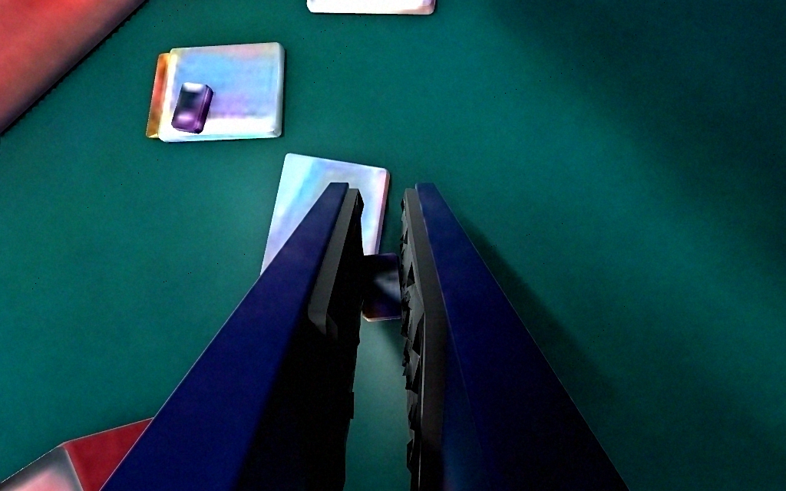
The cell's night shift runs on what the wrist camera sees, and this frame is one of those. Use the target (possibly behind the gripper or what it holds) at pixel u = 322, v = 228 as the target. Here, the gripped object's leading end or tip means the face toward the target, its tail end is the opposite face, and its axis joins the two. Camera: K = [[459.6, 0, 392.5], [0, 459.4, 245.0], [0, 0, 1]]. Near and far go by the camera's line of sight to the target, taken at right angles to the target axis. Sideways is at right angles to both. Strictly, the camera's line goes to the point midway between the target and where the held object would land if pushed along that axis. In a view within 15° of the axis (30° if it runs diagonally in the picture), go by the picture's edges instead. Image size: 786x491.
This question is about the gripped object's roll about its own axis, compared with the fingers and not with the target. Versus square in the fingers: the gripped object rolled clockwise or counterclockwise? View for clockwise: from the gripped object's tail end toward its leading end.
counterclockwise
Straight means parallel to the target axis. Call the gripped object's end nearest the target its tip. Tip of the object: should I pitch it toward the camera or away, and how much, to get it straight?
Toward, 8°
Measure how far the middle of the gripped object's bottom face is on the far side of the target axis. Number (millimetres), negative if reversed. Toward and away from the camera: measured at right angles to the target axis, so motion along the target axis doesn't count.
-24.1
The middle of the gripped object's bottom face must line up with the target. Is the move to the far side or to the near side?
far side
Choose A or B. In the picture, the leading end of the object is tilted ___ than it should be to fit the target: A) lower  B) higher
A
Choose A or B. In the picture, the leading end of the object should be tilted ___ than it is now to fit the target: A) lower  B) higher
B
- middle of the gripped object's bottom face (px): (381, 287)
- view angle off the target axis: 22°
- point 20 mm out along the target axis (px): (292, 209)
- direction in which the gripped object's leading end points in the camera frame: [-0.01, 0.20, 0.98]
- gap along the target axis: 15.0 mm
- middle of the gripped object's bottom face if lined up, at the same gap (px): (301, 214)
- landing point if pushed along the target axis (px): (393, 292)
